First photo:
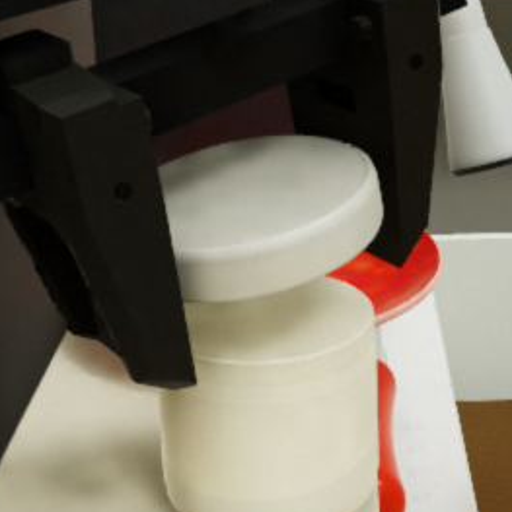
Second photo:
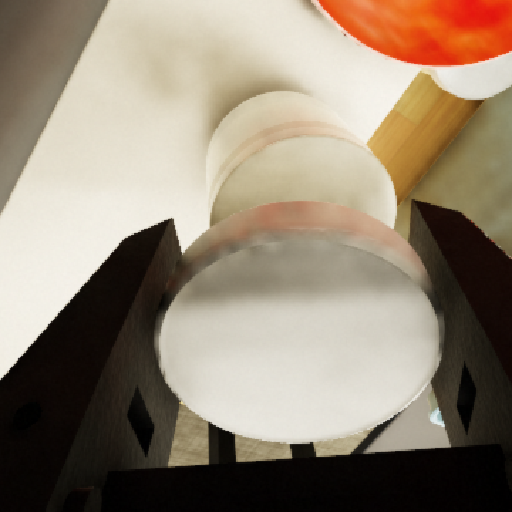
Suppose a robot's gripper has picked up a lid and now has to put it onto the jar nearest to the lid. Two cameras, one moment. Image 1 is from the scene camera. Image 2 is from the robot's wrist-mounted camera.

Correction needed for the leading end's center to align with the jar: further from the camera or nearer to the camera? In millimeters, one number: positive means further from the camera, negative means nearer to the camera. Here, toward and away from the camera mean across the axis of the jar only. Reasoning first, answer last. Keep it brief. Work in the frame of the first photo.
The first photo: leading end at x=251, y=233, jar at x=264, y=311
The second photo: leading end at x=299, y=313, jar at x=307, y=225
Let g be the gap along the axis, d the offset away from the first photo's camera, and s the offset to the right in the first photo
s ≈ -1.7 mm
In the first photo it looks 13.2 mm out along the axis: 0.91 g + 0.41 d = 13.2
In the second photo it looks 13.3 mm out along the axis: 0.56 g - 0.53 d + 0.64 s = 13.3
Solving: g = 18.1 mm, d = -8.0 mm
Answer: +8.0

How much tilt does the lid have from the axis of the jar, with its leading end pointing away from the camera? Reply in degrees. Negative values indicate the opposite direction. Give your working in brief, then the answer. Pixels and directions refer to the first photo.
Leading end at x=251, y=233
10 mm back along its center line: x=239, y=180
If it were straight, that would be at x=248, y=177
The difference has a component of 1.8 px nearer to the camera
At about 1.83 px/mm, that's 1.8 / 1.83 = 1.0 mm
Its rear end leans asin(1.0 / 10) = 6° that way, so its leading end points further from the camera
Answer: +6

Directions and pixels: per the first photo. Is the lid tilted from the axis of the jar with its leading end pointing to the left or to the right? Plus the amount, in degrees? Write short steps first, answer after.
Leading end at x=251, y=233
10 mm back along its center line: x=239, y=180
If it were straight, that would be at x=248, y=177
The difference has a component of 8.9 px to the left
At about 6.08 px/mm, that's 8.9 / 6.08 = 1.5 mm
Its rear end leans asin(1.5 / 10) = 9° that way, so its leading end points to the right
Answer: 9 degrees right

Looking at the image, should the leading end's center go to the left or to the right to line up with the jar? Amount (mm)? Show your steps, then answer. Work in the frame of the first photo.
Leading end at x=251, y=233, jar at x=264, y=311
Gap along the axis ≈ 18.1 mm
Pushed straight on, it lands at x=256, y=331
Its miss has a component of 9.4 px to the left
Scale that way ≈ 5.7 px/mm
Offset = 9.4 / 5.7 = 1.6 mm
Answer: 1.6 mm right
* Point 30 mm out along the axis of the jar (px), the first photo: x=257, y=152
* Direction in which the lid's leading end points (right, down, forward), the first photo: [0.16, 0.90, 0.40]
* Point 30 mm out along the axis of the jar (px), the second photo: x=353, y=334
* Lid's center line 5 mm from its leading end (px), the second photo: x=299, y=336
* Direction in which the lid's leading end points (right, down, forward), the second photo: [-0.02, -0.44, 0.90]
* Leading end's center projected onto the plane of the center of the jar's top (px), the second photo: x=281, y=252
